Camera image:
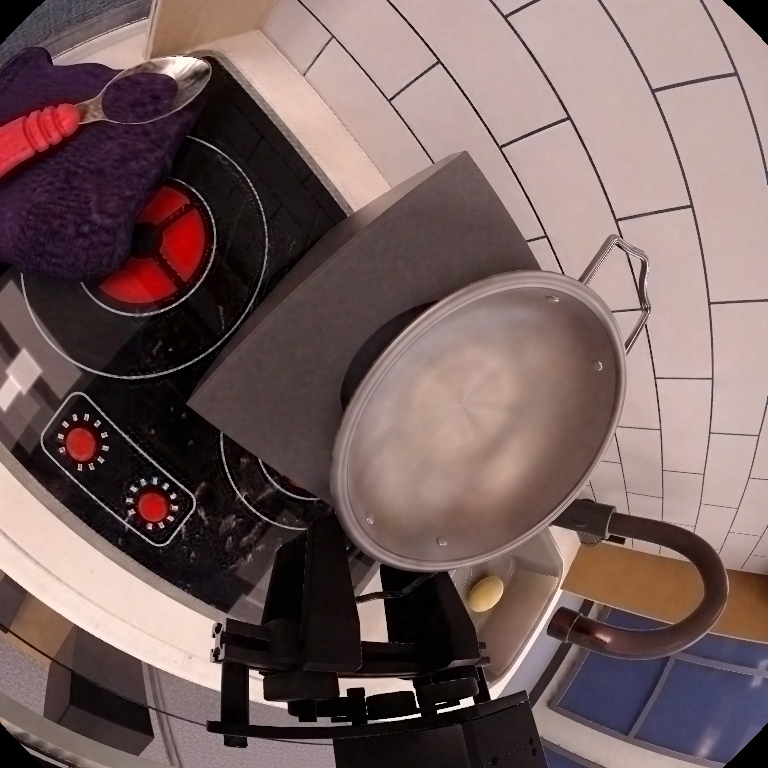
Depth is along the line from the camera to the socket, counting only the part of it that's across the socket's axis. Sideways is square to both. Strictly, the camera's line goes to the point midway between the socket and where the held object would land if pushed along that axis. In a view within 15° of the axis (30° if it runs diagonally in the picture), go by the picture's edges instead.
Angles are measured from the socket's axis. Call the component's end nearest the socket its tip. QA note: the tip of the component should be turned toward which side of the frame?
Right
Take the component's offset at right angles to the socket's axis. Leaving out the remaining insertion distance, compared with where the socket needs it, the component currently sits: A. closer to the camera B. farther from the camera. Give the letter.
A
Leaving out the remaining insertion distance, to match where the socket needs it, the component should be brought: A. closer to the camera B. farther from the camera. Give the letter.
B
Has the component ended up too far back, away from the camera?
No
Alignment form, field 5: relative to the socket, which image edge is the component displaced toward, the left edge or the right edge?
Right edge
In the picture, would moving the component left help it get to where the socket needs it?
Yes
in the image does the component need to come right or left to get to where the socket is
left
